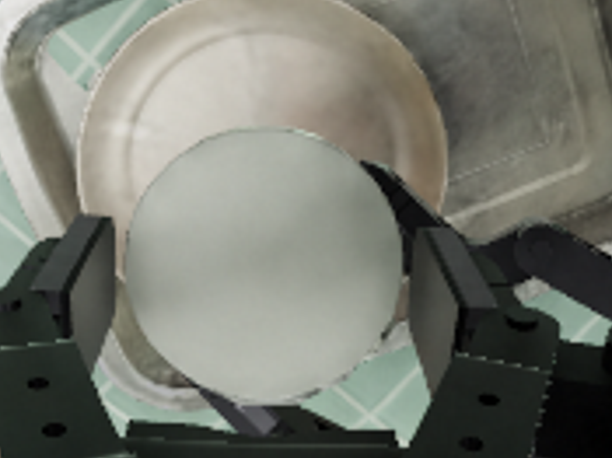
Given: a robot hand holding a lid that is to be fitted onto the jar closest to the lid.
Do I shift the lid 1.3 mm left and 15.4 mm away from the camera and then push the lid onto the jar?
Not yet. Tilt the lid's tail end 10.6° away from the camera, pivoting on its leading end. Then make that move, and guide it straight on.
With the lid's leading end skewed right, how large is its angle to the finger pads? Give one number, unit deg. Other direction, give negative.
0.4
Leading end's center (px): (272, 261)
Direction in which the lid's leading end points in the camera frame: [0.01, -0.05, 1.00]
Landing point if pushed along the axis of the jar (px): (271, 248)
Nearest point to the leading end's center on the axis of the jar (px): (269, 329)
